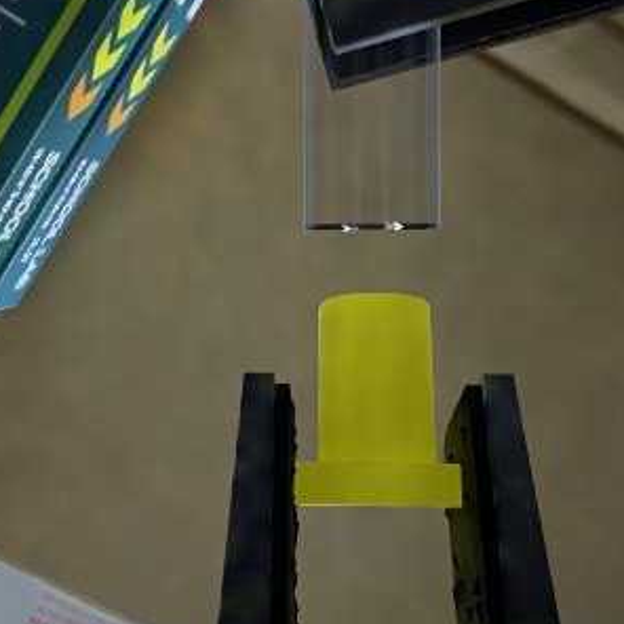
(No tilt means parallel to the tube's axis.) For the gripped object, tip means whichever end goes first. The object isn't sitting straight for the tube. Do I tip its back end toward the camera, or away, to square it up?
Away
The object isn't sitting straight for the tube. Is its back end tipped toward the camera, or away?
Toward
